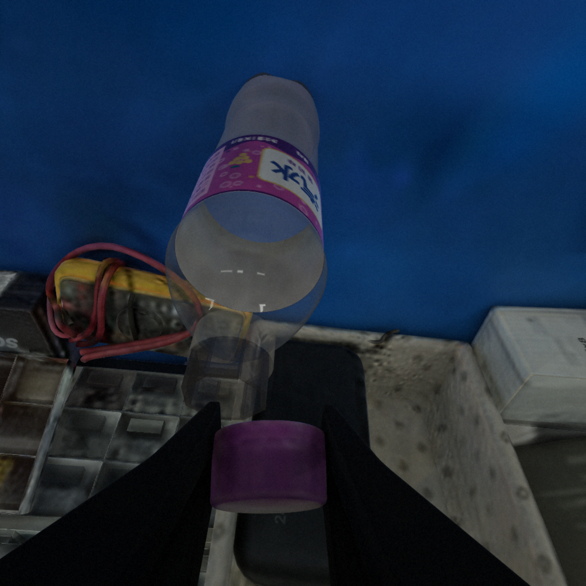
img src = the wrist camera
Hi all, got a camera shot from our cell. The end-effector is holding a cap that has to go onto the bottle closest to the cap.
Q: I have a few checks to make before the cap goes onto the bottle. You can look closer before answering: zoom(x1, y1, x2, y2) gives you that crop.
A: zoom(120, 306, 400, 586)
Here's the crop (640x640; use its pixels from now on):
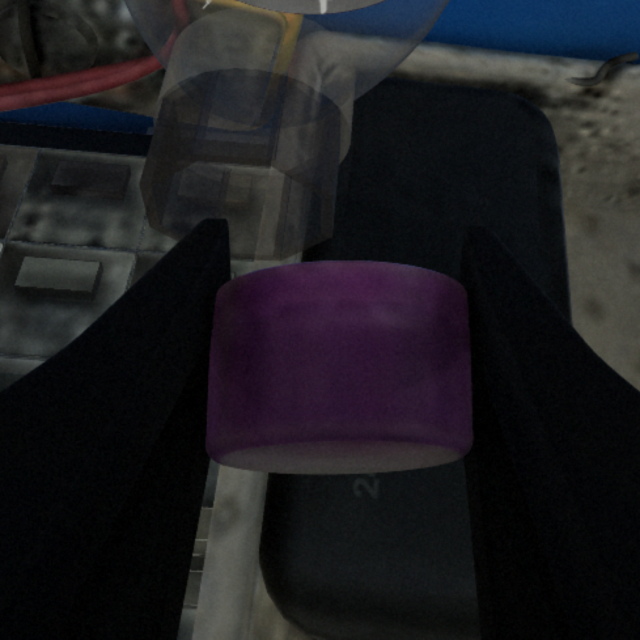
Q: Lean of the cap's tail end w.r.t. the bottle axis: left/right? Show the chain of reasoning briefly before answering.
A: Leading end at (342, 298)
10 mm back along its center line: (341, 389)
If it were straight, that would be at (335, 384)
The difference has a component of 7.1 px right
At about 8.88 px/mm, that's 7.1 / 8.88 = 0.8 mm
Its tail end leans asin(0.8 / 10) = 5° that way, so its leading end points left
Answer: Right
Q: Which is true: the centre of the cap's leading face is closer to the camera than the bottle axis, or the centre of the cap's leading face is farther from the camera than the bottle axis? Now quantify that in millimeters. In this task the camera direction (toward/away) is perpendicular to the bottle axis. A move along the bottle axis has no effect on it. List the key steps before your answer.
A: Leading end at (342, 298), bottle at (238, 211)
Gap along the axis ≈ 8.3 mm
Pushed straight on, it lands at (346, 236)
Its miss has a component of 13.9 px farther from the camera
Scale that way ≈ 4.27 px/mm
Offset = 13.9 / 4.27 = 3.3 mm
Answer: Farther, 3.3 mm
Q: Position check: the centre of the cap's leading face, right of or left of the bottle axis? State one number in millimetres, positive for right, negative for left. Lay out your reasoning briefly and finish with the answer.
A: Leading end at (342, 298), bottle at (238, 211)
Gap along the axis ≈ 8.3 mm
Pushed straight on, it lands at (346, 236)
Its miss has a component of 110.3 px right
Scale that way ≈ 8.05 px/mm
Offset = 110.3 / 8.05 = 13.7 mm
Answer: 13.7
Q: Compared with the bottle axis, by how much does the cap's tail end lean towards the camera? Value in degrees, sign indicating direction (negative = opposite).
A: -11
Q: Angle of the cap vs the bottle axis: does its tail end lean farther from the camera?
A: Yes
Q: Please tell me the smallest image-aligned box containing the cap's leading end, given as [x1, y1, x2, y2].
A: [214, 259, 467, 330]
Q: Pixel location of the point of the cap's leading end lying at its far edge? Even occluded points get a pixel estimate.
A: (330, 330)
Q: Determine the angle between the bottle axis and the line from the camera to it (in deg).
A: 59 degrees
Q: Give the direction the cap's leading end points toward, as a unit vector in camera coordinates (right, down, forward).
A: [-0.02, -0.81, 0.58]
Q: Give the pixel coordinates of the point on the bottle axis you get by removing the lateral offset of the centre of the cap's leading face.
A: (227, 274)
